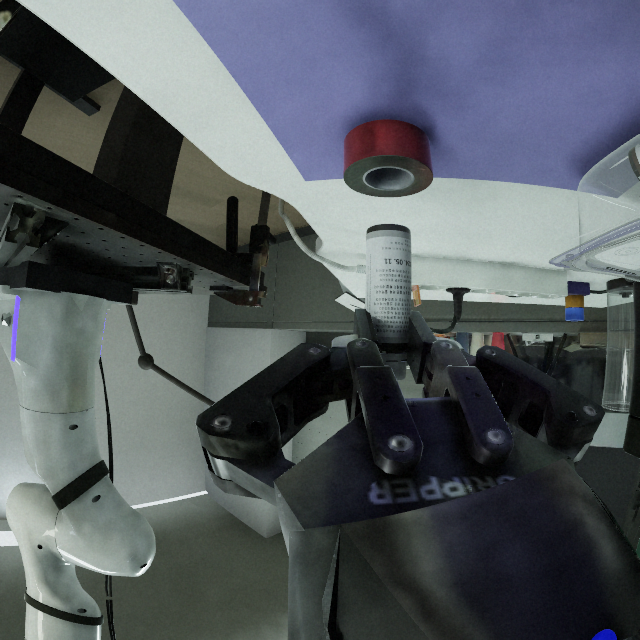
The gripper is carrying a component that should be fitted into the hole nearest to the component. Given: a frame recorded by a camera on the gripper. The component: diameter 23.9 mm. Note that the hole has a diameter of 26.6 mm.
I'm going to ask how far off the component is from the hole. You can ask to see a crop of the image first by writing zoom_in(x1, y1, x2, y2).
zoom_in(260, 90, 600, 430)
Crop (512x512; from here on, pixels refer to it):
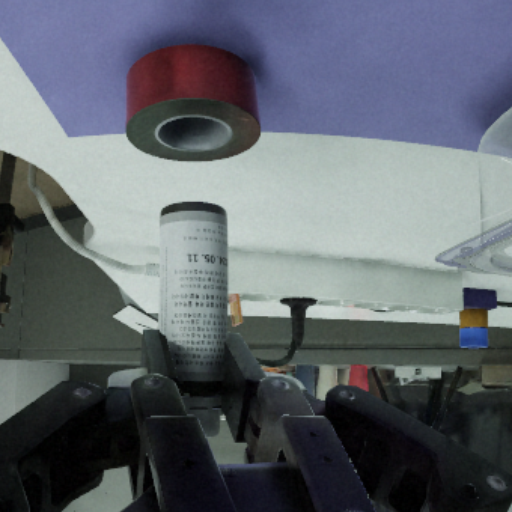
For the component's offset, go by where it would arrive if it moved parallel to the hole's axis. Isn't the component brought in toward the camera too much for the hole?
Yes
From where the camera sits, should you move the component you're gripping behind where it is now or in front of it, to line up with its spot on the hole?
Behind
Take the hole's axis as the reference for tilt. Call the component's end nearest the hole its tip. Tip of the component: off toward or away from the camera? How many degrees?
Toward, 4°
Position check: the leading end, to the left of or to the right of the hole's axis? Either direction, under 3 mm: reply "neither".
neither
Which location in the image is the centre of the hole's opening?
[193, 134]
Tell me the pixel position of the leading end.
[193, 209]
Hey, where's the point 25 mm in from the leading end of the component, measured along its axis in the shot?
[193, 279]
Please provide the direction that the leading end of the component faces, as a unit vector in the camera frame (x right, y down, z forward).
[0.03, -1.00, -0.01]
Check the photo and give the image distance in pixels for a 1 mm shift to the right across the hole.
2.6
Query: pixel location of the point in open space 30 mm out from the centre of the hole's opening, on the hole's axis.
[194, 206]
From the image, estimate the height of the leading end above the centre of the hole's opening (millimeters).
33
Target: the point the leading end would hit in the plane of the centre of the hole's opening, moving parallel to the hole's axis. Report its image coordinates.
[192, 128]
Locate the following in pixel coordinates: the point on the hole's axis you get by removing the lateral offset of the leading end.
[194, 214]
